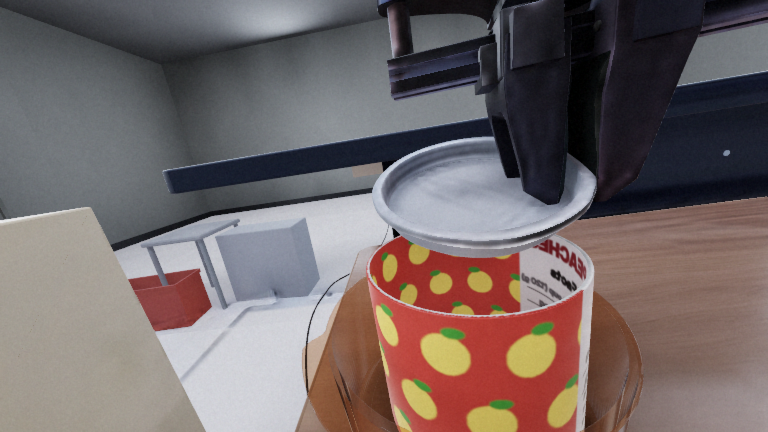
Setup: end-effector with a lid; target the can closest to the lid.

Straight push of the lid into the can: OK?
No. Tilt the lid's rear end 19.3° further from the camera, pivoting on its lower end. Shift the lid 2.8 mm to the left and 15.7 mm nearer to the camera. Then push it straight in.

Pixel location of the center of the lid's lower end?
[469, 198]

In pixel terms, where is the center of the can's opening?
[464, 252]

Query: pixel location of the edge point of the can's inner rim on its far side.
[463, 222]

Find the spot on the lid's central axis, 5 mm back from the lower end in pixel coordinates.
[469, 185]

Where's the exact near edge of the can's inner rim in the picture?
[466, 315]

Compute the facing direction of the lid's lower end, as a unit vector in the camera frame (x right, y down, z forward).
[0.21, 0.81, 0.55]

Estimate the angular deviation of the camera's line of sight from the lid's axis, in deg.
58.1

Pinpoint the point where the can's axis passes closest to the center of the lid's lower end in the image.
[461, 210]

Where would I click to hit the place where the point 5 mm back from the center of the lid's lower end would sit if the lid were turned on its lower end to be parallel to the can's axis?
[468, 184]

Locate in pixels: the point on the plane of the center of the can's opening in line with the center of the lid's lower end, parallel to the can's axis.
[471, 234]
